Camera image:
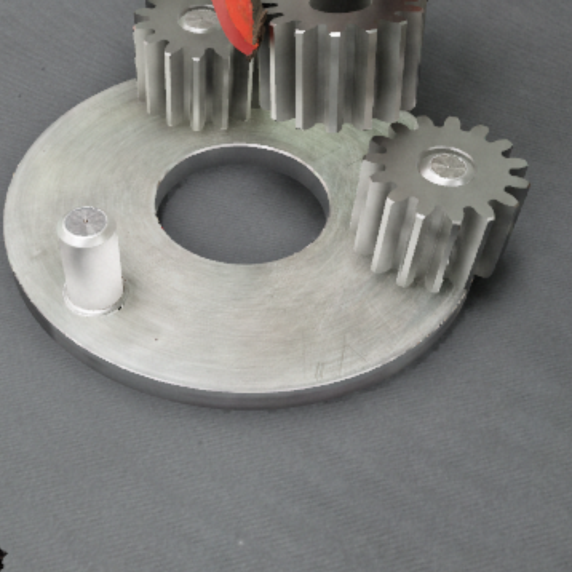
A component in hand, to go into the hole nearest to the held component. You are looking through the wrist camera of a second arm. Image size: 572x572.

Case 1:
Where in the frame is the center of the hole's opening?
(241, 200)
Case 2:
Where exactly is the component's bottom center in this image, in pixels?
(337, 97)
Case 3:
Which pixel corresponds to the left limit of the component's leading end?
(259, 99)
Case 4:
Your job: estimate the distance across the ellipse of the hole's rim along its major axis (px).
175 px
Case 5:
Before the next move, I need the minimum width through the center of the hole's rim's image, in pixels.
118 px
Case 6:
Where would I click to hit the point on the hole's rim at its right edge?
(330, 208)
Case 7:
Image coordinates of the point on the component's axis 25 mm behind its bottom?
(340, 2)
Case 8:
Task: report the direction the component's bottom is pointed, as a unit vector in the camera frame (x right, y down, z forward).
[0.07, 0.74, 0.67]
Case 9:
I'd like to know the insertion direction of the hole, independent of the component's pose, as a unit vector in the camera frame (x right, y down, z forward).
[-0.01, 0.59, 0.80]
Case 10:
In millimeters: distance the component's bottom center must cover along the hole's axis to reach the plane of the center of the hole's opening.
27 mm
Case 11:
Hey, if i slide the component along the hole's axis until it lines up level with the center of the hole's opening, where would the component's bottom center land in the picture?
(325, 176)
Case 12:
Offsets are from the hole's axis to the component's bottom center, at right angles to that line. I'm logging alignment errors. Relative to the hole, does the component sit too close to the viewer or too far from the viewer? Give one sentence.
It sits too far from the viewer.
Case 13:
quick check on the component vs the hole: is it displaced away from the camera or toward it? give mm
away from the camera, 14 mm
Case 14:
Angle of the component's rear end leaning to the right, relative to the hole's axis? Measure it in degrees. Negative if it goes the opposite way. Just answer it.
-6
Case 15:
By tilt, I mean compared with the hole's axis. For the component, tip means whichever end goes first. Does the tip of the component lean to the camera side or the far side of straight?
It leans to the camera side, by 11°.
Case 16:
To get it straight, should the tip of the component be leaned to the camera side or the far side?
Lean it 11° to the far side.
